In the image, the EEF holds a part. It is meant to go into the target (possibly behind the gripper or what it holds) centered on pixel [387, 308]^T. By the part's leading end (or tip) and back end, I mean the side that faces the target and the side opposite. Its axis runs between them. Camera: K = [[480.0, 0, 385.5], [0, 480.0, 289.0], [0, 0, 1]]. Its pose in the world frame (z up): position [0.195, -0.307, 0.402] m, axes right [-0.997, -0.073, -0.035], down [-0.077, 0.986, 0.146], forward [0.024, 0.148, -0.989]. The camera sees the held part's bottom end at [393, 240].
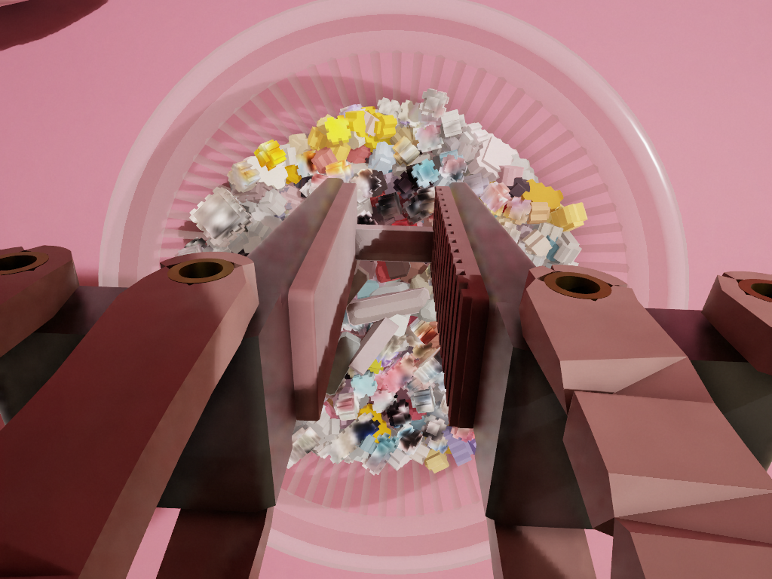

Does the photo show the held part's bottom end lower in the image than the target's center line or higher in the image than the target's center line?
Higher

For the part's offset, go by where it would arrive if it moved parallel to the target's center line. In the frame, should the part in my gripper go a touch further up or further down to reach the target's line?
down

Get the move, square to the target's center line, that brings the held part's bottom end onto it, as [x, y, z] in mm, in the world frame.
[0.5, 19.0, 0.0]

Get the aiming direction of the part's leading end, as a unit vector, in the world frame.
[0.02, -0.17, -0.99]

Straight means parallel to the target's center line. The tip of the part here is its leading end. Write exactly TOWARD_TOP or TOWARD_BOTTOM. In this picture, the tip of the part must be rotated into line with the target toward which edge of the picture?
TOWARD_BOTTOM

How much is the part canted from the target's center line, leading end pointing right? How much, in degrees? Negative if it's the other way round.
0

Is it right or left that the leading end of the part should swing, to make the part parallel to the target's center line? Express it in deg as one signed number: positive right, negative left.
0

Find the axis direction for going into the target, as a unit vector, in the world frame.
[0.00, 0.00, -1.00]

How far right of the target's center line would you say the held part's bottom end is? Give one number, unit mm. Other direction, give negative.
2

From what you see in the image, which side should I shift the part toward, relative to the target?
The left

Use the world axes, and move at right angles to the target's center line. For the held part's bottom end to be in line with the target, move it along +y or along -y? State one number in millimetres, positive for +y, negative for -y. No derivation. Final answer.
19

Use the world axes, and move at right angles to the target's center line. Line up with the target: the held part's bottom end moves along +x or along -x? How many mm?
+x, 1 mm

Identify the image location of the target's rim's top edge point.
[387, 8]

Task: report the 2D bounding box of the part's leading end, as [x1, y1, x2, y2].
[351, 224, 437, 257]

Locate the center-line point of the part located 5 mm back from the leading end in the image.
[393, 245]

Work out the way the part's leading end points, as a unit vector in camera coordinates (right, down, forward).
[0.03, -0.31, 0.95]

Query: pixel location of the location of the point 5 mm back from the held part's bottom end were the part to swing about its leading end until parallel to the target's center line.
[393, 241]

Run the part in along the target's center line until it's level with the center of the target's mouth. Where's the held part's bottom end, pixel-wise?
[394, 238]
